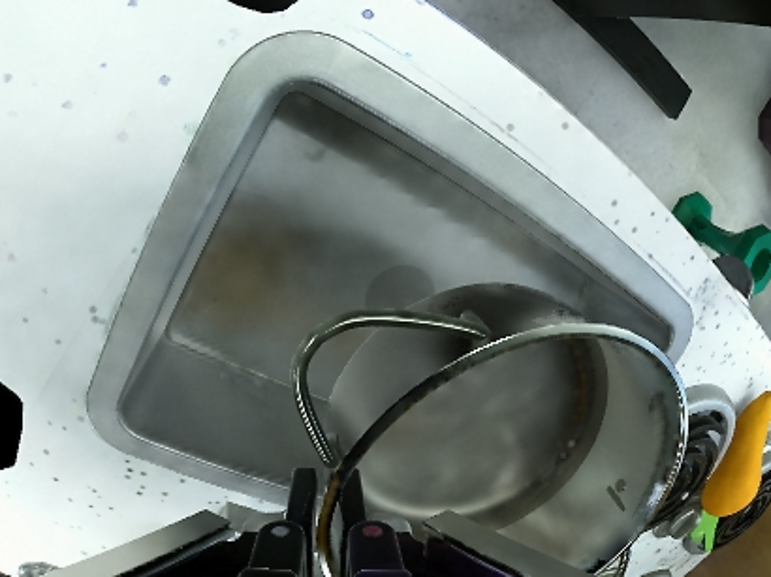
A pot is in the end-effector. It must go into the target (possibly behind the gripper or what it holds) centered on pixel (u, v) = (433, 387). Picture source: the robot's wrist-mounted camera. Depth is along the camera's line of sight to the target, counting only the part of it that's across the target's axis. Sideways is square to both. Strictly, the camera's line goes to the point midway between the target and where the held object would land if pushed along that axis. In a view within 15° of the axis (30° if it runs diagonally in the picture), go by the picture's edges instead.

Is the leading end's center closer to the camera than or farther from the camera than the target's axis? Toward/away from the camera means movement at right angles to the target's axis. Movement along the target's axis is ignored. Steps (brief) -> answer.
Leading end at (466, 414), target at (433, 387)
Gap along the axis ≈ 13.7 mm
Pushed straight in, it lands at (455, 393)
Its miss has a component of 15.6 px farther from the camera
Scale that way ≈ 1.71 px/mm
Offset = 15.6 / 1.71 = 9.1 mm
Answer: Farther

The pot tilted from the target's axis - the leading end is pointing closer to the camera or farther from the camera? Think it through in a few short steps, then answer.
Leading end at (466, 414)
50 mm back along its center line: (512, 494)
If it were straight, that would be at (511, 508)
The difference has a component of 10.8 px closer to the camera
At about 1.53 px/mm, that's 10.8 / 1.53 = 7.1 mm
Its back end leans asin(7.1 / 50) = 8° that way, so its leading end points farther from the camera
Answer: Farther
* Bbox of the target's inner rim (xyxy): [108, 62, 680, 538]
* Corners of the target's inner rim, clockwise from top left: (283, 62), (680, 335), (493, 538), (108, 426)
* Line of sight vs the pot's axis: 39°
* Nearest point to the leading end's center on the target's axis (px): (443, 408)
